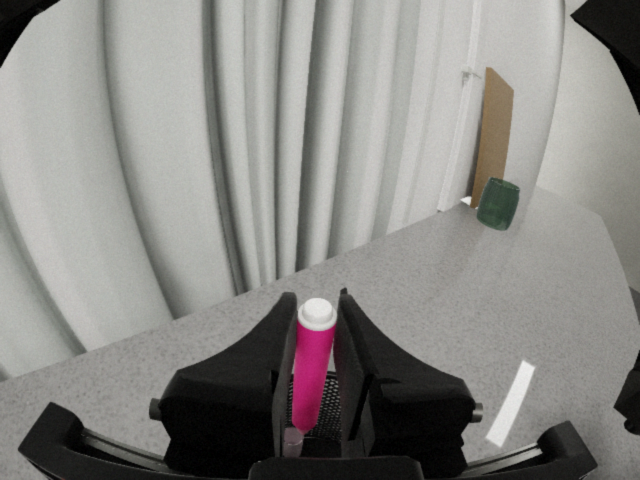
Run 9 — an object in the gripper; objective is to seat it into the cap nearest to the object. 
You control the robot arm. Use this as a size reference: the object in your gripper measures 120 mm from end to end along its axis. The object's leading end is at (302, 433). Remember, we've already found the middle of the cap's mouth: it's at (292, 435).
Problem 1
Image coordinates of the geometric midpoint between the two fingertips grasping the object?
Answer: (316, 311)
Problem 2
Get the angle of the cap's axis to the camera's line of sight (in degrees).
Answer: 23°
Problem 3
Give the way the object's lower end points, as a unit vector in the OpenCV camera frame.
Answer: [-0.09, 0.87, 0.48]
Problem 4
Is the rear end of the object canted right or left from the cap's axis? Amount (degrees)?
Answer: left, 1°
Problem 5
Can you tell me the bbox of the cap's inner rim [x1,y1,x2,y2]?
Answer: [282, 427, 302, 444]
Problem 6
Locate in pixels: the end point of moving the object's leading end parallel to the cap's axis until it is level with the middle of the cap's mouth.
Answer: (301, 441)
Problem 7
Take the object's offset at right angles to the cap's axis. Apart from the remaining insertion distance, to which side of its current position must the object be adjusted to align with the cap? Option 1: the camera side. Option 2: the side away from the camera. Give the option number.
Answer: 2
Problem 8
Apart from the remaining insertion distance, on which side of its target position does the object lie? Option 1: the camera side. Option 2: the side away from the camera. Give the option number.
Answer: 1
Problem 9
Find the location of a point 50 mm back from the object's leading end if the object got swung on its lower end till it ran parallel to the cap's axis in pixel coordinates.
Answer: (308, 398)
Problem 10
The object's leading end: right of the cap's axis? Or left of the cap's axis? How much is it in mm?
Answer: right, 6.7 mm
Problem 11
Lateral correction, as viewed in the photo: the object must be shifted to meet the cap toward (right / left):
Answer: Left
